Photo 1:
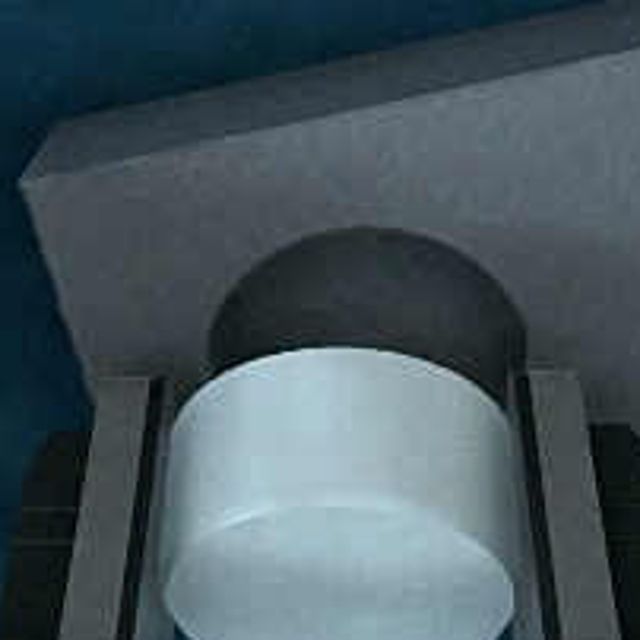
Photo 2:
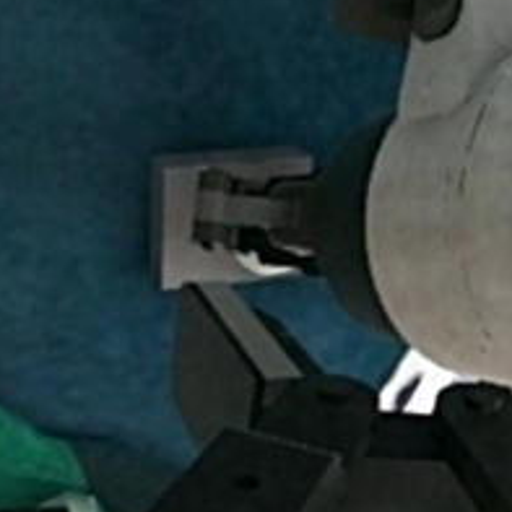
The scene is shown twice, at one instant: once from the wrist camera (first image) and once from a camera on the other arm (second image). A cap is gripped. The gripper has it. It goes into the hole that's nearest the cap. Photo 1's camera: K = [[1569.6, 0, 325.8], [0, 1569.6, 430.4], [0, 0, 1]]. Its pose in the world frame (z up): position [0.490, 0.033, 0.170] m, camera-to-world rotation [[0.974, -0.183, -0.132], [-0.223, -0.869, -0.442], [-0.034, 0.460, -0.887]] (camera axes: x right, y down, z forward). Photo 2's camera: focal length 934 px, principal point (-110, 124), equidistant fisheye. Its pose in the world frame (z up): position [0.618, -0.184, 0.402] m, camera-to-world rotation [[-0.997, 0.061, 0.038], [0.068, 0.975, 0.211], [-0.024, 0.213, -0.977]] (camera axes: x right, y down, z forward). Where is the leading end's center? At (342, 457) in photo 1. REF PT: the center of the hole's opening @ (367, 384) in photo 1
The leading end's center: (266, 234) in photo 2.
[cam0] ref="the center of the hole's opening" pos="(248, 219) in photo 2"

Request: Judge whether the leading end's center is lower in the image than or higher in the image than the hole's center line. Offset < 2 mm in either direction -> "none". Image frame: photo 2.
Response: none
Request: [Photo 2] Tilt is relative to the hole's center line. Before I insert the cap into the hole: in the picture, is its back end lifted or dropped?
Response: Lifted
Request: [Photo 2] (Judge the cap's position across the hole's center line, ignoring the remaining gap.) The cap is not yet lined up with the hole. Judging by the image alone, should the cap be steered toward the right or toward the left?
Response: Toward the left
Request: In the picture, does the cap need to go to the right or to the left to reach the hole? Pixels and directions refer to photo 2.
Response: It needs to go to the left.
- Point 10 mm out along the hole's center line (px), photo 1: (366, 424)
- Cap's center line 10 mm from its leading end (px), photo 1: (340, 538)
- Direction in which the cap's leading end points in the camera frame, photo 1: [0.02, -0.80, 0.60]
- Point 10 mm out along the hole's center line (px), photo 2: (255, 225)
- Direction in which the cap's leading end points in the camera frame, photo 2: [-0.04, 0.23, 0.97]
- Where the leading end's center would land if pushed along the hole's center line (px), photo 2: (252, 221)
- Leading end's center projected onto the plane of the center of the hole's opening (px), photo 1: (346, 378)
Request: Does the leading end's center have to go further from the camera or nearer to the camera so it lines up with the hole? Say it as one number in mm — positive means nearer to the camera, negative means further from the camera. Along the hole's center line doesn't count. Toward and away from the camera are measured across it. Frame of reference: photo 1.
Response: -1
